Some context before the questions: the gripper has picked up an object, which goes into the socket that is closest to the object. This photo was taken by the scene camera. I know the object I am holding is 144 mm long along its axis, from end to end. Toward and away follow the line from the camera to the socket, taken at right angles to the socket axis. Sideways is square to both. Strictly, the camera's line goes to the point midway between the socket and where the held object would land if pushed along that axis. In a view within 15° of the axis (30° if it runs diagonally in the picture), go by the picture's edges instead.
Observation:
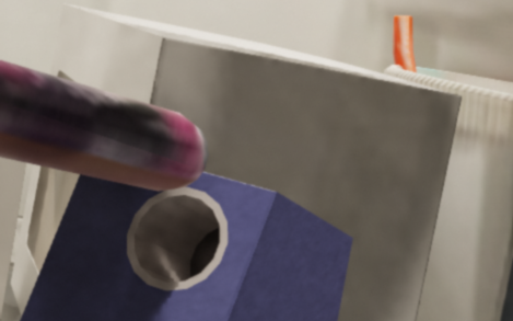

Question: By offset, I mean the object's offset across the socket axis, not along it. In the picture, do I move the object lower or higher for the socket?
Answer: Move it lower in the picture.
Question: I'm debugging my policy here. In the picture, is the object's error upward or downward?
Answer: Upward
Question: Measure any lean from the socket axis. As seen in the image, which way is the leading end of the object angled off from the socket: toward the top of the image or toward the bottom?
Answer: top
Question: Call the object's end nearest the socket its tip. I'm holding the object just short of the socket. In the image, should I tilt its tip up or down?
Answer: Down
